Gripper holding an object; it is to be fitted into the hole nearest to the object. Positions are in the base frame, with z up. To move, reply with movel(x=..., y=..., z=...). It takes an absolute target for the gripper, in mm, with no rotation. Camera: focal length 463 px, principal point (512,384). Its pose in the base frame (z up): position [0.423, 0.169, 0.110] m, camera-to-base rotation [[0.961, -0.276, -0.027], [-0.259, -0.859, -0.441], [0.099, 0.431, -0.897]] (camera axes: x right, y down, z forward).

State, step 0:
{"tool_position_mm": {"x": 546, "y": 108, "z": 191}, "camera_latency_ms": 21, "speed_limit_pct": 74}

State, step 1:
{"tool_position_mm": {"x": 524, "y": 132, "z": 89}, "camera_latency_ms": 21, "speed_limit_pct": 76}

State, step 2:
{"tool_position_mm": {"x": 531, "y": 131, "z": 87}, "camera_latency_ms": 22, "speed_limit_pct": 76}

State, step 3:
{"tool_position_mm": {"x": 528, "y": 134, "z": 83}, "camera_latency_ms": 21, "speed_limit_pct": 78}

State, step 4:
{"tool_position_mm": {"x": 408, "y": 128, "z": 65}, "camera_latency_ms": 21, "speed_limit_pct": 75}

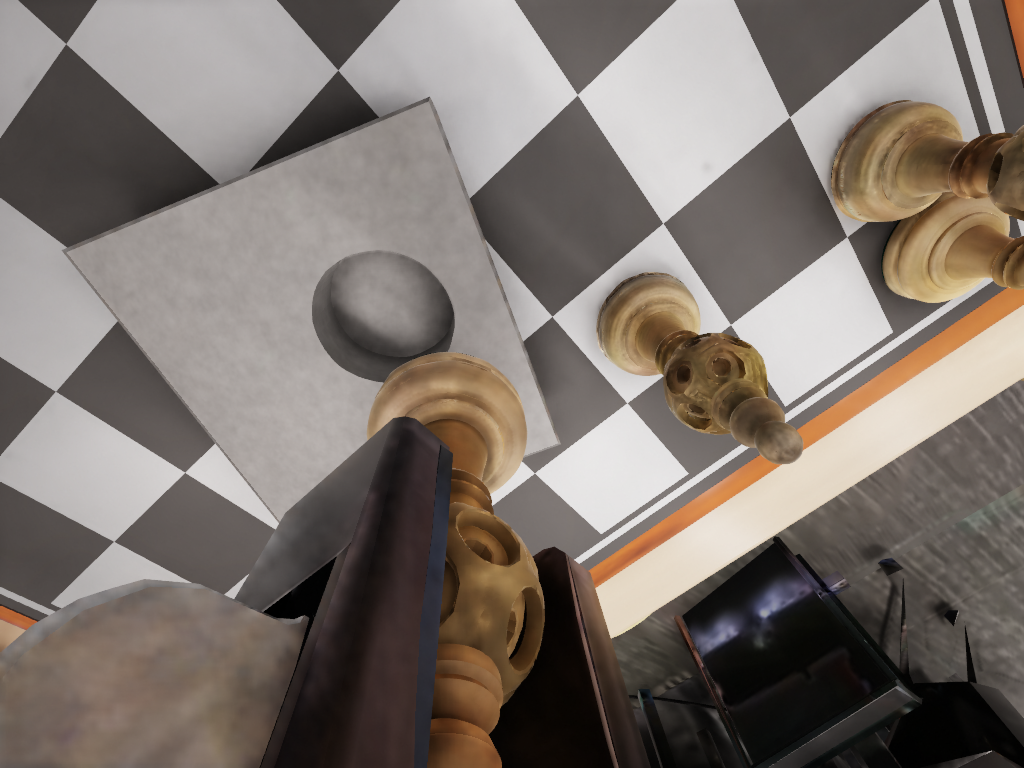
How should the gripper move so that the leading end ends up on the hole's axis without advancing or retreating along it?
movel(x=397, y=143, z=65)
